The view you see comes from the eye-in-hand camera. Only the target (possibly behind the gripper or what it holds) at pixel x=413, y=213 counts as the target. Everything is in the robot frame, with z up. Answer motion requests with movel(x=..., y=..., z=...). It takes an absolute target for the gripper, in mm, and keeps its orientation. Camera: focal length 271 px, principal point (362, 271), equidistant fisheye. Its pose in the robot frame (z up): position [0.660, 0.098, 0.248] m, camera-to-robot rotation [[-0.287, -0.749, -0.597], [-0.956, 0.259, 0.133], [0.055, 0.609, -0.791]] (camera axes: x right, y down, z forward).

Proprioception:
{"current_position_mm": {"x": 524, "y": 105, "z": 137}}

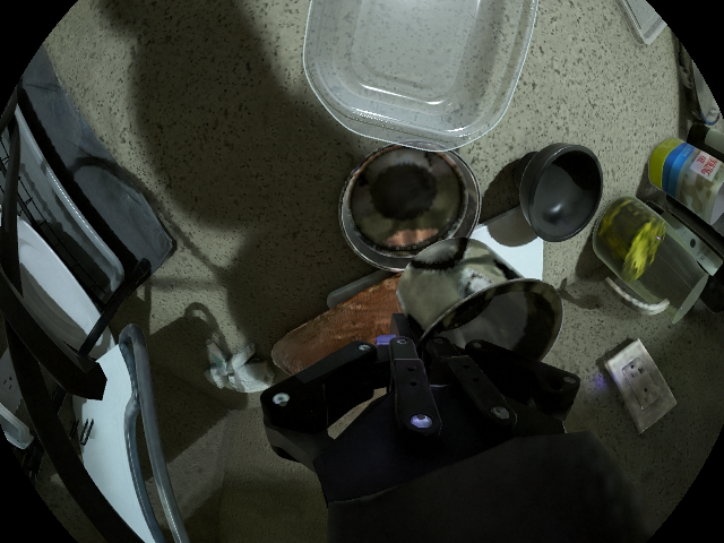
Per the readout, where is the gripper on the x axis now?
524
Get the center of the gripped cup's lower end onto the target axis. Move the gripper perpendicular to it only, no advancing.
movel(x=558, y=114, z=137)
